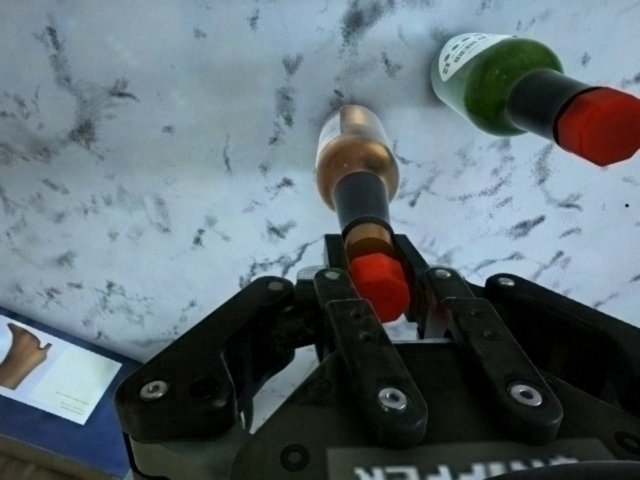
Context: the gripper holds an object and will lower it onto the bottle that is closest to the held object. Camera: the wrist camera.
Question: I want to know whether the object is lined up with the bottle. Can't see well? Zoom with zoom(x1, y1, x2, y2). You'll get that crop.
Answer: zoom(310, 220, 430, 340)
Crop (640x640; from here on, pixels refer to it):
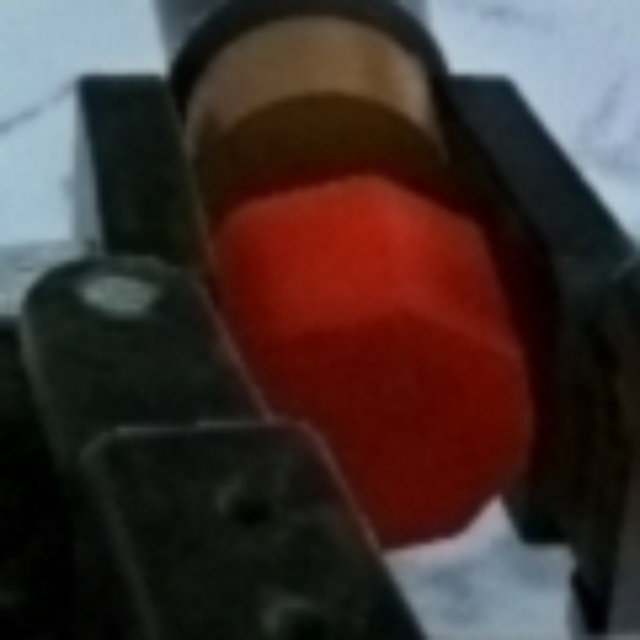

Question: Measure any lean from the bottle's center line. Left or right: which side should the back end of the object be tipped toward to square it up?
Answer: Left

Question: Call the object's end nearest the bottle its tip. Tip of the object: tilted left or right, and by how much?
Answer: Left by 5.5°

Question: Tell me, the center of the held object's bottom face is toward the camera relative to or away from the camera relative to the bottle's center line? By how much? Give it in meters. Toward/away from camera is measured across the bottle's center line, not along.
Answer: 0.002 m away

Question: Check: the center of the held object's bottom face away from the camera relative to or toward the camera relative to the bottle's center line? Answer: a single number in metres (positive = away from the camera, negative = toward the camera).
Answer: +0.002

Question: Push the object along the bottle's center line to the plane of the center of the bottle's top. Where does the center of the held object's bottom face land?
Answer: (321, 228)

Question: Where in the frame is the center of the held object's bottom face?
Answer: (332, 311)

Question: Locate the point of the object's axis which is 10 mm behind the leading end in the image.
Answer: (358, 400)

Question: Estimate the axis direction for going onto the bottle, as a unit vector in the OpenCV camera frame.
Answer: [0.04, -0.50, 0.86]

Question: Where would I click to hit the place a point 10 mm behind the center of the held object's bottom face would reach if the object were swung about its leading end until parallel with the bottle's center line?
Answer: (344, 396)

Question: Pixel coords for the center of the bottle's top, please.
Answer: (322, 204)

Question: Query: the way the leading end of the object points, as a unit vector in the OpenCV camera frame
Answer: [-0.07, -0.54, 0.84]

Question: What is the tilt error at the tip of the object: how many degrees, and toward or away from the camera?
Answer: 3.3° toward the camera

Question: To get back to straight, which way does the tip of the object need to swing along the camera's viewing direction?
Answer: Away from the camera

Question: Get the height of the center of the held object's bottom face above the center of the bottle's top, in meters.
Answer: 0.011

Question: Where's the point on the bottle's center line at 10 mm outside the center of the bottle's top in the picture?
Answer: (332, 278)

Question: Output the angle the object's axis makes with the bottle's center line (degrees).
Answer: 6.4
